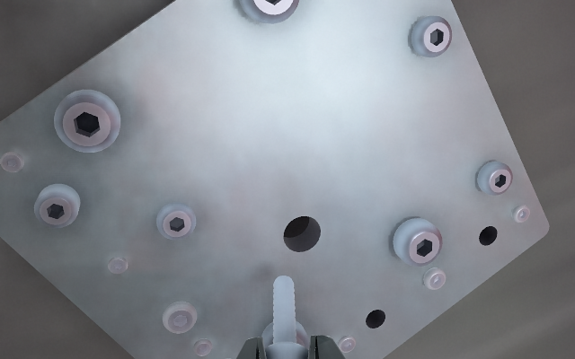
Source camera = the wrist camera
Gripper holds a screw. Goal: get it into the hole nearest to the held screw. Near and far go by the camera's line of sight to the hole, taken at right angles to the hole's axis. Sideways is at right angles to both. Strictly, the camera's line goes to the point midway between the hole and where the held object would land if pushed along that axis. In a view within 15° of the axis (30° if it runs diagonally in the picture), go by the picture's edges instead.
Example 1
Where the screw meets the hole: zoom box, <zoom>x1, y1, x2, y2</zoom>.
<zoom>160, 149, 370, 359</zoom>
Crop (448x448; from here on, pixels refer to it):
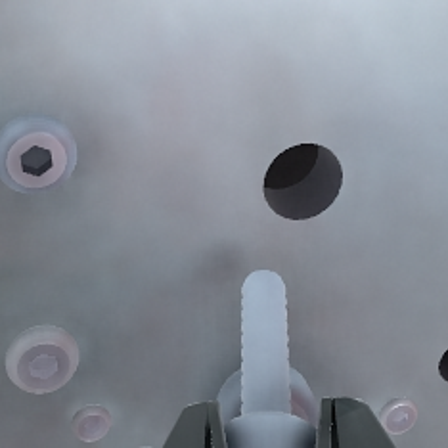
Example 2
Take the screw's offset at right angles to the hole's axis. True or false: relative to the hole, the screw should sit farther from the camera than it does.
False
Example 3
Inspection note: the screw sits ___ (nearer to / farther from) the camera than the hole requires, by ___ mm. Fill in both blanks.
Farther from, 3 mm
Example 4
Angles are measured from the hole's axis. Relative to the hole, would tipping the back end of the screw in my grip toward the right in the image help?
Yes
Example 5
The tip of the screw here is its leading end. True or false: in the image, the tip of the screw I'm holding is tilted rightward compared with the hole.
True
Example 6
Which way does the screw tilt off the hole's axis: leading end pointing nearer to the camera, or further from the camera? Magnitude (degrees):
1.7 deg nearer
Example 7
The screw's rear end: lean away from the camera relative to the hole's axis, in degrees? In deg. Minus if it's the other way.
1.7
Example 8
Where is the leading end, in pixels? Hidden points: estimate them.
(263, 285)
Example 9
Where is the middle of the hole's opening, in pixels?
(303, 182)
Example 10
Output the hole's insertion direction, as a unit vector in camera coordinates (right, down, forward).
[-0.28, -0.31, 0.91]
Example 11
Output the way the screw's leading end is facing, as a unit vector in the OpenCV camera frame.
[-0.02, -0.48, 0.88]
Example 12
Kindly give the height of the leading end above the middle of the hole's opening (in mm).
9
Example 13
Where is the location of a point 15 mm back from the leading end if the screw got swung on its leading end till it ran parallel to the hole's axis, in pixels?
(305, 360)
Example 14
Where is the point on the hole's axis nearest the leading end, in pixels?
(327, 214)
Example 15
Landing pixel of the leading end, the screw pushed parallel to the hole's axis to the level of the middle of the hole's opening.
(243, 248)
